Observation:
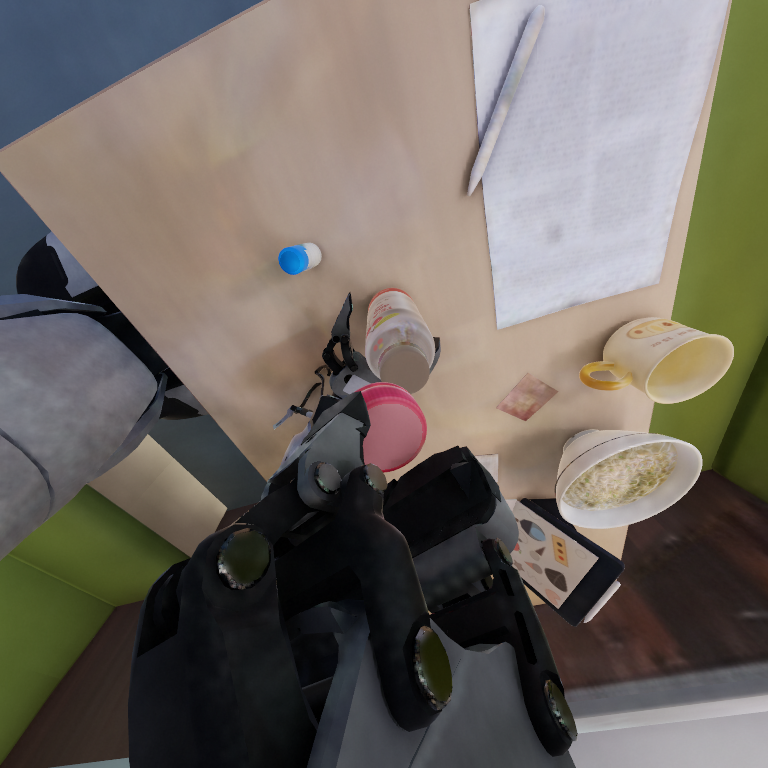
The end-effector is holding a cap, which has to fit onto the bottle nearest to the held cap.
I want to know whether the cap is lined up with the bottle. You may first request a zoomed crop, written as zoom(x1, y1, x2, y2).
zoom(280, 280, 480, 480)
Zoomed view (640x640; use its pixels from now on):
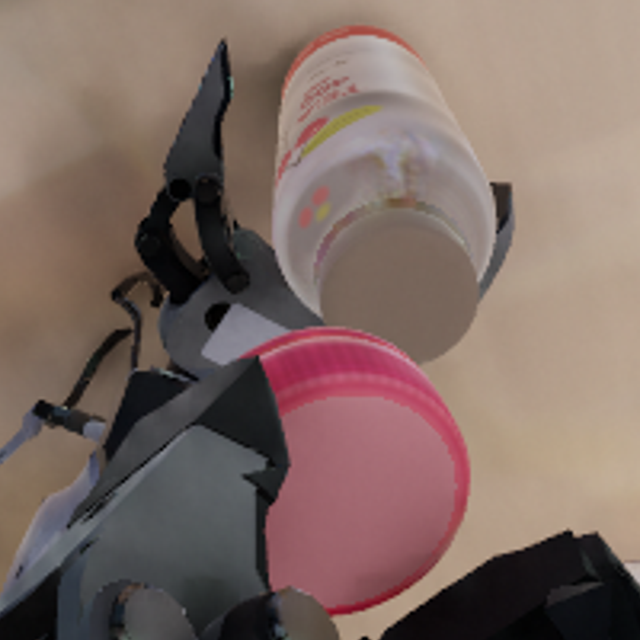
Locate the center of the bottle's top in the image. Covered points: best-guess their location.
x=399, y=302
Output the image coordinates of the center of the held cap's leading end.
x=317, y=448
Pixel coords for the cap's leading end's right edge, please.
x=440, y=421
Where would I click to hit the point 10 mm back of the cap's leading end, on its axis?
x=331, y=479
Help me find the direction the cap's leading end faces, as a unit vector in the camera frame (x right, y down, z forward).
[-0.22, -0.33, 0.92]
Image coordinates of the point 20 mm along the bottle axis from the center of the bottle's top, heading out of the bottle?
x=409, y=346
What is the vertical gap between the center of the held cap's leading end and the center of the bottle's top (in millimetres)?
67.0
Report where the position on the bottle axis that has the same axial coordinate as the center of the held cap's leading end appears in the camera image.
x=440, y=492
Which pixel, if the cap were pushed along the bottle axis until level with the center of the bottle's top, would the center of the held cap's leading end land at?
x=313, y=266
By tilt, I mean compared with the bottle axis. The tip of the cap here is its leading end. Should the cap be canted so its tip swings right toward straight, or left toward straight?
Right
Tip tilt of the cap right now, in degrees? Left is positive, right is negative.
+12°
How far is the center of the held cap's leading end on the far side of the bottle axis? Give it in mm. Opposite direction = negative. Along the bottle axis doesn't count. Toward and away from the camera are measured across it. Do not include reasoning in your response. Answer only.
-12.1
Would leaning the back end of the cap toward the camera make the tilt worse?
Yes
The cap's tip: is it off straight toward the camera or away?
Away, by 9°.
